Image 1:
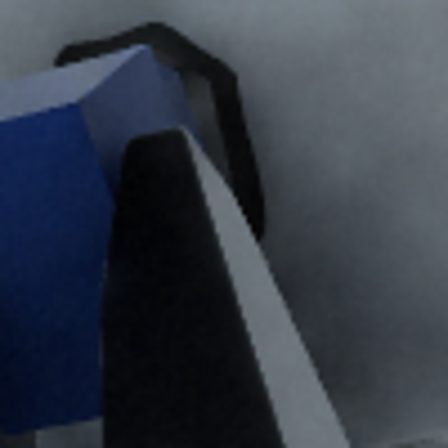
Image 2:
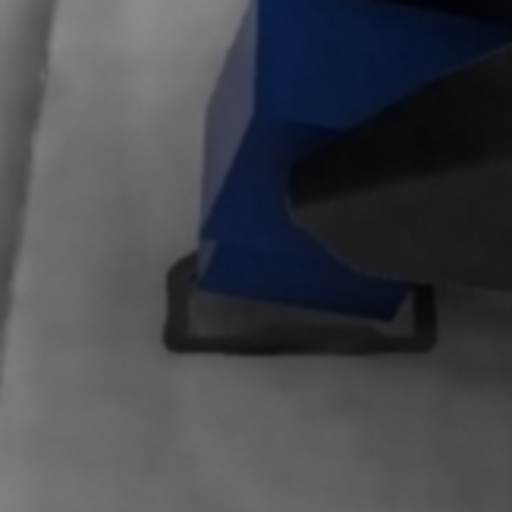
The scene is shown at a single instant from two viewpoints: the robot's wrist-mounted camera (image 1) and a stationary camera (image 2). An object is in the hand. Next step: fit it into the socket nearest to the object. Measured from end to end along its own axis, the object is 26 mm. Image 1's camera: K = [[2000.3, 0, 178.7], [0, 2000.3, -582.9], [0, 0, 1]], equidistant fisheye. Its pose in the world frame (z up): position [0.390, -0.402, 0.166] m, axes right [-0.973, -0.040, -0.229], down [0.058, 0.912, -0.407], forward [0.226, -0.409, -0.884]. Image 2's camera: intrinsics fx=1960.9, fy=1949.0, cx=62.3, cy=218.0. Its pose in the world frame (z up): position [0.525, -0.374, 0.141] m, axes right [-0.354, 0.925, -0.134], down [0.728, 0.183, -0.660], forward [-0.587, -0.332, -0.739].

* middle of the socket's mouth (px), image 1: x=163, y=166
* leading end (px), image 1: x=152, y=160
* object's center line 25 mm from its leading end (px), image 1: x=47, y=267
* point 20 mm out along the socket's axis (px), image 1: x=92, y=150
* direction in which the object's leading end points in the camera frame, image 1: [0.25, 0.08, 0.96]
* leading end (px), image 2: x=295, y=263
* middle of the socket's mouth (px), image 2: x=300, y=288
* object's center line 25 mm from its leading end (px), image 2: x=391, y=81
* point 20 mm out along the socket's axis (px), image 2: x=288, y=121
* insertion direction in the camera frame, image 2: [0.13, 0.66, 0.74]
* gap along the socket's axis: 3.2 mm
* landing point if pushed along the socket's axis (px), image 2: x=297, y=288
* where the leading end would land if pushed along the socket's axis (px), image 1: x=162, y=163
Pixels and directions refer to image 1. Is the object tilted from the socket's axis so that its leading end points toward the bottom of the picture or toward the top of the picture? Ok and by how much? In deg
up, 20 deg
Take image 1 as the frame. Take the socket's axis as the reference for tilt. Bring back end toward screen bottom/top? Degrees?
Toward screen top, 20°
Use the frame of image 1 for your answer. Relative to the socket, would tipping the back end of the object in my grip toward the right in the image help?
Yes
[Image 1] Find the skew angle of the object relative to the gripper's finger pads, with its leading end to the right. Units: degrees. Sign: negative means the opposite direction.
0
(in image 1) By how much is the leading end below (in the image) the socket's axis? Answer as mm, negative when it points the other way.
-0.3
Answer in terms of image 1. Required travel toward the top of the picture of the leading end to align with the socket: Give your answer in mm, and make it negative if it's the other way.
-0.3
